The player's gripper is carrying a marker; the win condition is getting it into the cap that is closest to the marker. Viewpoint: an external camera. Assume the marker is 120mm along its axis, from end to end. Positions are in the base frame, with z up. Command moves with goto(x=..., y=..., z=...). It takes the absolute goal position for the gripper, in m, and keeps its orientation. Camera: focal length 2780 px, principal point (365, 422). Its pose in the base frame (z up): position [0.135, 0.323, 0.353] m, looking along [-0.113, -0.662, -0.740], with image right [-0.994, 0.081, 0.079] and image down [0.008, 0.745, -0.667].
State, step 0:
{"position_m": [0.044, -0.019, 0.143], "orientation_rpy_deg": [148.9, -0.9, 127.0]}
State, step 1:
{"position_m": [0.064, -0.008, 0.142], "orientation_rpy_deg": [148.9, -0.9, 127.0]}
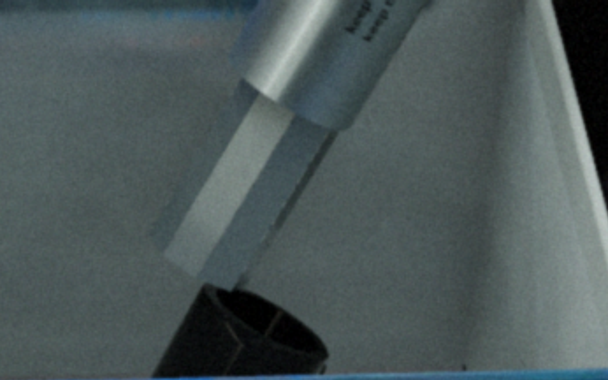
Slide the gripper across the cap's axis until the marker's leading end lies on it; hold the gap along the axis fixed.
goto(x=0.051, y=-0.009, z=0.134)
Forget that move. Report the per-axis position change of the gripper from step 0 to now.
[0.020, 0.011, -0.001]
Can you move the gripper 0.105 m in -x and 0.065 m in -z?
goto(x=-0.041, y=-0.008, z=0.077)
